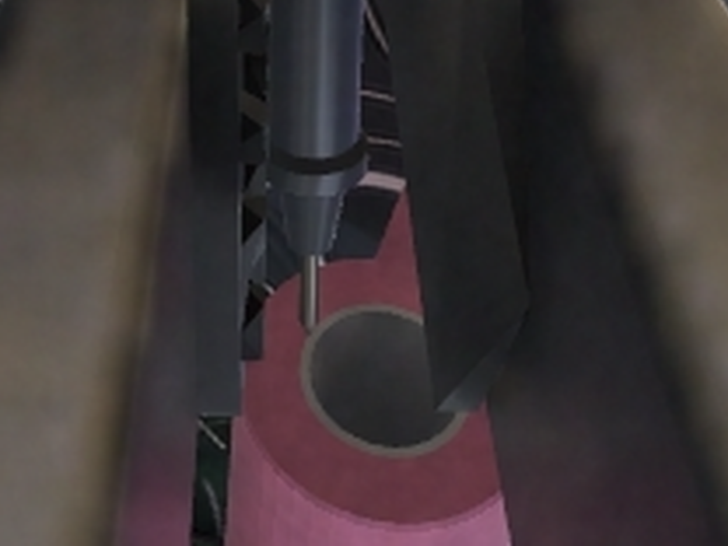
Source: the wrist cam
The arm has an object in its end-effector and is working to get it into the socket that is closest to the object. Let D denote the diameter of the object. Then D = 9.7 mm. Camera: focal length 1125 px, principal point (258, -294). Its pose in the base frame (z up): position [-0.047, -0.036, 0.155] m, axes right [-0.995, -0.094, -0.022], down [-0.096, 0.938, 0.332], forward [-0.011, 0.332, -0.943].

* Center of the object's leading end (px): (308, 337)
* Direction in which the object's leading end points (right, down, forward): [-0.01, 0.98, 0.21]

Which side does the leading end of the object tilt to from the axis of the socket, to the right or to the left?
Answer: Right

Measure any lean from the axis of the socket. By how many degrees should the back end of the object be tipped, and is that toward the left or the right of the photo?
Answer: 4°, toward the right.

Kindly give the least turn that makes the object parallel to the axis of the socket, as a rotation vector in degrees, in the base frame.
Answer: [-7, 0, -3]

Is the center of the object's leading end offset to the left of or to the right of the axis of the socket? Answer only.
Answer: Left

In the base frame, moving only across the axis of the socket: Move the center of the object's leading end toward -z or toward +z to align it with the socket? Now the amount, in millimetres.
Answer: 7.8 mm -z

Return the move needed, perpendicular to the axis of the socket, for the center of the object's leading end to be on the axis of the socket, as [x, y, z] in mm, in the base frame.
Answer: [-8.9, -0.4, -7.8]
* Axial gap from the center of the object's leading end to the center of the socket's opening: 13.3 mm

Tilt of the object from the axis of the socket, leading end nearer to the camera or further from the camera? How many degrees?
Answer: 7 deg nearer
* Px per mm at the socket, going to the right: 10.0
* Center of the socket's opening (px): (384, 375)
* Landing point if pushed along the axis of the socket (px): (298, 443)
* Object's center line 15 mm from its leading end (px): (311, 191)

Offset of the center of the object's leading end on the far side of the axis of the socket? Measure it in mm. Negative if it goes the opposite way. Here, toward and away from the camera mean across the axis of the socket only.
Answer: -9.0

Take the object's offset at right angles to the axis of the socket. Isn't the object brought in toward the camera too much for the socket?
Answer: Yes

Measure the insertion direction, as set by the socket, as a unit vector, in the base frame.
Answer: [-0.04, 1.00, 0.00]
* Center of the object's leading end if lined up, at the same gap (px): (397, 274)
